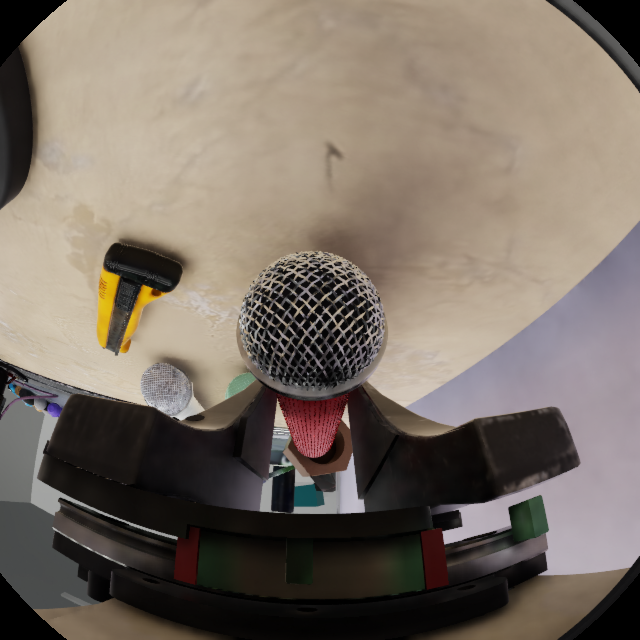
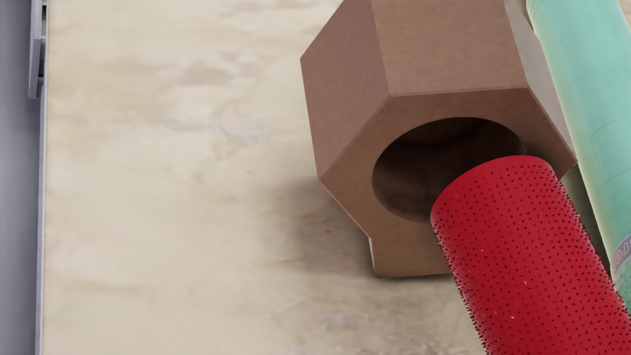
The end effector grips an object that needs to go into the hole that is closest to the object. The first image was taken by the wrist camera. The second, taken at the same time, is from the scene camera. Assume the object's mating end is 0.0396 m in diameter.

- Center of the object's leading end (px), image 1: (313, 439)
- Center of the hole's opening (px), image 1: (323, 443)
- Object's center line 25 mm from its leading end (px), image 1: (313, 434)
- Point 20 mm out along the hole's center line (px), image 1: (328, 440)
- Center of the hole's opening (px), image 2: (449, 172)
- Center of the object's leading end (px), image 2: (491, 195)
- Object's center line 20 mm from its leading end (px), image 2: (517, 251)
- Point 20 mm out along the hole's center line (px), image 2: (462, 225)
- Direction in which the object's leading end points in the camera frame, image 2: [-0.30, -0.76, 0.58]
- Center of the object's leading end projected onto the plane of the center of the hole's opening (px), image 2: (487, 180)
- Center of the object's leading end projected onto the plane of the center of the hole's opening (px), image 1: (312, 440)

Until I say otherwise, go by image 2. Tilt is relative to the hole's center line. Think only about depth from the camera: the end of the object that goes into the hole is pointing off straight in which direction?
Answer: Toward the camera

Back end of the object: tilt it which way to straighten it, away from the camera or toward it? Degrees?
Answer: Toward the camera, 7°

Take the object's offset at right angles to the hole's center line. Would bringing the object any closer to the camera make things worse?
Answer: No

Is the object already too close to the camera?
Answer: No

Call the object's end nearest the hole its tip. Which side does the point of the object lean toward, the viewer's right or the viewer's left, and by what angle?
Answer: The viewer's left, 10°

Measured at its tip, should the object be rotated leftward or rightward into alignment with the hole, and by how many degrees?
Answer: Rightward, 10°

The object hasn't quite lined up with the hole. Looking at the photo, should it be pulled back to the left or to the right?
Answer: It should be pulled back to the left.

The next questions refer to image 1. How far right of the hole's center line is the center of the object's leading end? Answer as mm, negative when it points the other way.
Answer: -12

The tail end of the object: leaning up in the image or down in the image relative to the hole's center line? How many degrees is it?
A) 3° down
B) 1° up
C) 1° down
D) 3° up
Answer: D
